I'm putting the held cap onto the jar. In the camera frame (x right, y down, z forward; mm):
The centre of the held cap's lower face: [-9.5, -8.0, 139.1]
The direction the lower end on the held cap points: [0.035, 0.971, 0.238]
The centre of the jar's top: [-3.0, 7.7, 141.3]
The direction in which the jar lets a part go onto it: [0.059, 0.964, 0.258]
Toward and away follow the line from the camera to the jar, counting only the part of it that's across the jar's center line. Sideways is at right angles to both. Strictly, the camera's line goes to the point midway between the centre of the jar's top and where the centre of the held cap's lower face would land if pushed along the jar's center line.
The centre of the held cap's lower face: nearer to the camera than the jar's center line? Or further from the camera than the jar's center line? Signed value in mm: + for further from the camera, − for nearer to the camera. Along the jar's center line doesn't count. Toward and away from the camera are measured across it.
2
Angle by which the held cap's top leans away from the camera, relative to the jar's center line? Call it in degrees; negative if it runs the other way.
1
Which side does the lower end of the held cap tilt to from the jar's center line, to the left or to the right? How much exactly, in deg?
1° left
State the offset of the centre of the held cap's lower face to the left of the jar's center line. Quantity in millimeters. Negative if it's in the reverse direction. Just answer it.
5
